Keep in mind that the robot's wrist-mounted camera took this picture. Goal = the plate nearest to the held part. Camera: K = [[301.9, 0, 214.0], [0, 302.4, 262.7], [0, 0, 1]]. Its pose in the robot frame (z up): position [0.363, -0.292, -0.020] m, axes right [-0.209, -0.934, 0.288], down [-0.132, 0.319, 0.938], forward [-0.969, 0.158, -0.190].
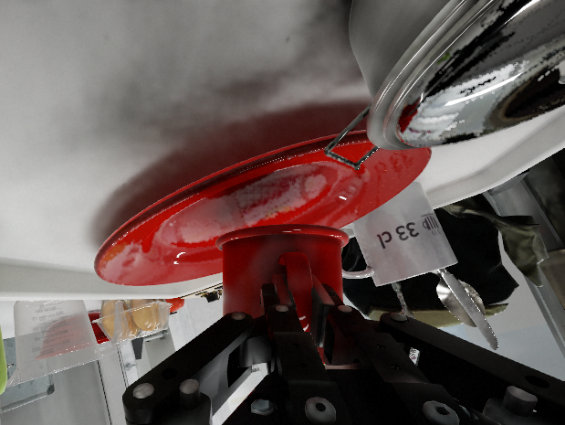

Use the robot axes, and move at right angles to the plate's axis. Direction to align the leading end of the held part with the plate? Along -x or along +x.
-x
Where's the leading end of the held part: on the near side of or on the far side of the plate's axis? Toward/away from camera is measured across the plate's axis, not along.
Near side
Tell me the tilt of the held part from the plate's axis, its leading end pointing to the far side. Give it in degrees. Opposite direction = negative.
0
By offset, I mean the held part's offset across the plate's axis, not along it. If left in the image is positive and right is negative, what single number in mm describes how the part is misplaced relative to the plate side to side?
-14.0 mm
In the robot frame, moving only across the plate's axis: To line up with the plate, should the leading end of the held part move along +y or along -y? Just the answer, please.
+y
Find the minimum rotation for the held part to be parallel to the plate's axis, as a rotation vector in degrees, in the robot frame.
[18, 1, 0]
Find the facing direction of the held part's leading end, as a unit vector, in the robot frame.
[0.01, -0.31, -0.95]
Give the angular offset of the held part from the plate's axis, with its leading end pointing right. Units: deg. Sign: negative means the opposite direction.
18
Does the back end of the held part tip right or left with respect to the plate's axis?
Left
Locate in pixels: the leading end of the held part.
(279, 238)
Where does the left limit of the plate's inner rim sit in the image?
(131, 281)
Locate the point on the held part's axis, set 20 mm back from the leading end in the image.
(279, 266)
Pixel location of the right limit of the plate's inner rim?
(411, 180)
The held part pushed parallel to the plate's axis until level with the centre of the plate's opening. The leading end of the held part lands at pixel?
(272, 219)
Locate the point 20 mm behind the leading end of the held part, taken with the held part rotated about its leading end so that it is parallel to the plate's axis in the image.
(288, 264)
